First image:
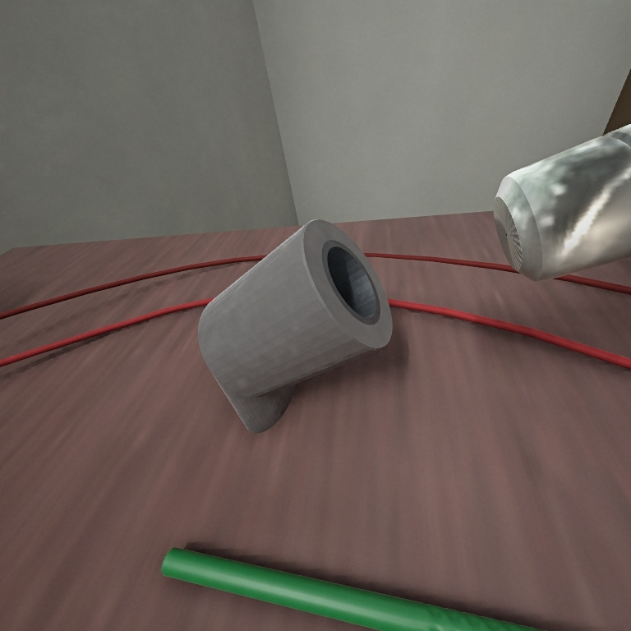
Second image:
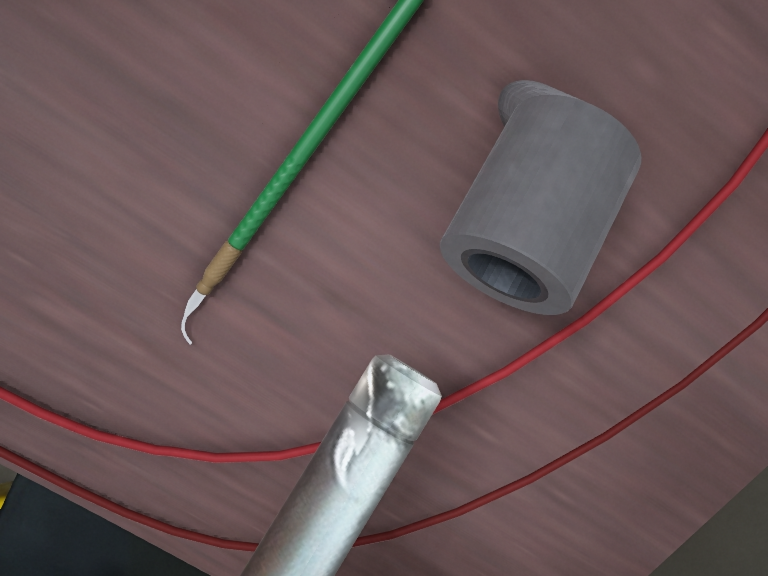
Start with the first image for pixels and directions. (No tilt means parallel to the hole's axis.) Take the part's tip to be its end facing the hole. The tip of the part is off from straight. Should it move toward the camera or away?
away
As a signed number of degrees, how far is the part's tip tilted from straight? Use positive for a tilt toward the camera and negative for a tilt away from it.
+9°
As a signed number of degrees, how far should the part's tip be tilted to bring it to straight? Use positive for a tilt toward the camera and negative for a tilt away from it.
-9°
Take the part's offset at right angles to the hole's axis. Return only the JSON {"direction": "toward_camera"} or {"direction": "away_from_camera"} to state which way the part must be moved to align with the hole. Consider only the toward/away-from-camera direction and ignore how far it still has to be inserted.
{"direction": "away_from_camera"}
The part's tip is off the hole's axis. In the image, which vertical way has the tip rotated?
Up
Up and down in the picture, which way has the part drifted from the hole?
Down
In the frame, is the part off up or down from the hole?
down
